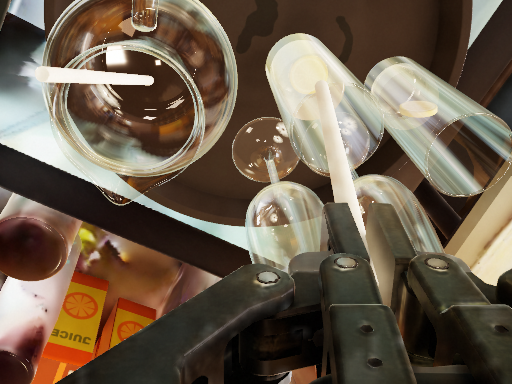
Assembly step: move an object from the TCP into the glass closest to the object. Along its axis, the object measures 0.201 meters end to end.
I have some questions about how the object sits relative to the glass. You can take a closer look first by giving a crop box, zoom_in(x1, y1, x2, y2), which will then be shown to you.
zoom_in(220, 0, 460, 240)
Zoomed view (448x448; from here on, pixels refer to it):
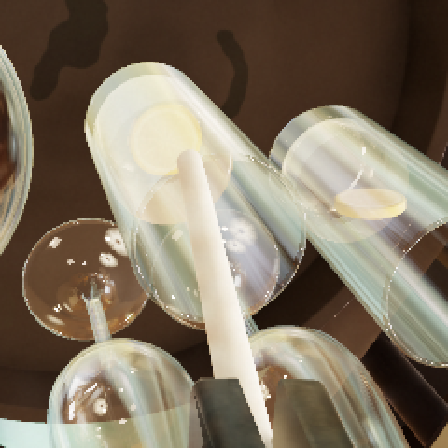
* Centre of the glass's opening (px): (218, 241)
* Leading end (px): (189, 161)
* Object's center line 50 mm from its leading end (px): (199, 211)
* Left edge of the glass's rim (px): (135, 244)
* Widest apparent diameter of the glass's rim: 171 px
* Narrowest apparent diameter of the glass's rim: 152 px
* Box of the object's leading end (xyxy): [176, 149, 201, 173]
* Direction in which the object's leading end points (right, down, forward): [0.05, -0.44, 0.90]
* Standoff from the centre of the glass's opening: 2.9 mm
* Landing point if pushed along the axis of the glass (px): (187, 159)
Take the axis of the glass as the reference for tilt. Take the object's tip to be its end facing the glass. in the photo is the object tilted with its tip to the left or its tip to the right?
right
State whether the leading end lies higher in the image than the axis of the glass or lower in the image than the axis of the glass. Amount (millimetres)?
Higher, 28.3 mm
